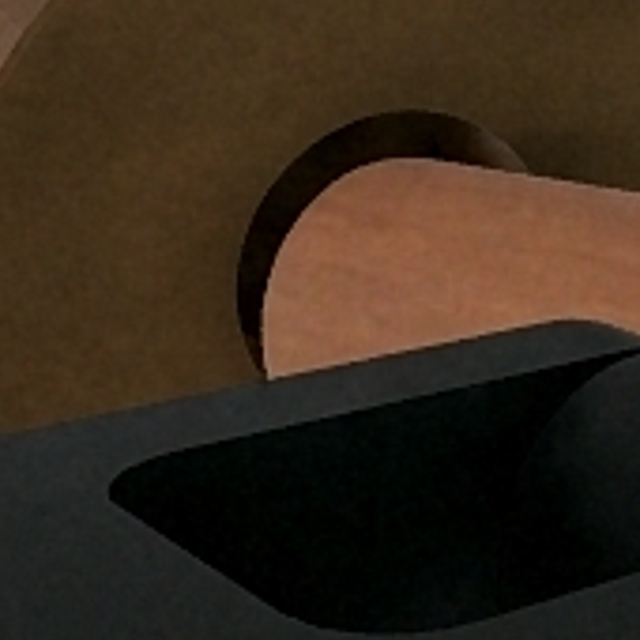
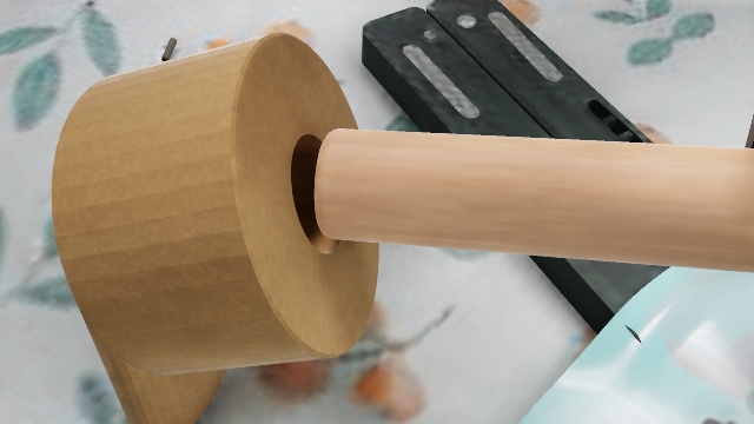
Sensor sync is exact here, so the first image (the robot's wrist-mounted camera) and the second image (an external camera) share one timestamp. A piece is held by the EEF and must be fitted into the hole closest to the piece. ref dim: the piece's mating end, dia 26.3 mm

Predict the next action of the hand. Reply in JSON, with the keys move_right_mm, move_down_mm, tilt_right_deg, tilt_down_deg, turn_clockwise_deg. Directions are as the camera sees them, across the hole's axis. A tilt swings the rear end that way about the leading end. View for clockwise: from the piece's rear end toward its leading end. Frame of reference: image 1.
{"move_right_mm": 2.9, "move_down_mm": -1.6, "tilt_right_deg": -16, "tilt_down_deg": 4, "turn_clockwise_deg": 0}

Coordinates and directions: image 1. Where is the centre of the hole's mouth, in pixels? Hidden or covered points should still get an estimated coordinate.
(401, 274)

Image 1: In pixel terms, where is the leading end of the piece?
(380, 306)

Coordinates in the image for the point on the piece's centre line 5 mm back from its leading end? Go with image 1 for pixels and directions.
(414, 315)

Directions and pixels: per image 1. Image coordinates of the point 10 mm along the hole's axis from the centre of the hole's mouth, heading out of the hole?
(439, 305)

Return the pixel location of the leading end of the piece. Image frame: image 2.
(325, 183)

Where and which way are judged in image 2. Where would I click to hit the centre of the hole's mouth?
(319, 193)

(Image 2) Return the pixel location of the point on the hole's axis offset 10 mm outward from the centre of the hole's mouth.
(357, 186)

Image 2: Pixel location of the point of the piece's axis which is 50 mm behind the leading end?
(540, 197)

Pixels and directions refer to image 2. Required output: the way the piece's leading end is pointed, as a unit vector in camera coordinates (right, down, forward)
[-0.98, -0.07, 0.16]

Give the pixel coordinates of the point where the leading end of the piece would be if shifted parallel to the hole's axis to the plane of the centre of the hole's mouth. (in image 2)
(313, 185)

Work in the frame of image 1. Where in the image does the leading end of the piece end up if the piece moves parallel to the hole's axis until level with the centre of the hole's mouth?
(369, 296)

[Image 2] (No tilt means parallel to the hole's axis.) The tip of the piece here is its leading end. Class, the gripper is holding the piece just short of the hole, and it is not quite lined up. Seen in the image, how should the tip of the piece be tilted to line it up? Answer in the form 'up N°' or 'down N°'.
down 14°

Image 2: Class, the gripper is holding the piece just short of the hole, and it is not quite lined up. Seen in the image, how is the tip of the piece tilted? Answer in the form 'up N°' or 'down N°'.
up 14°
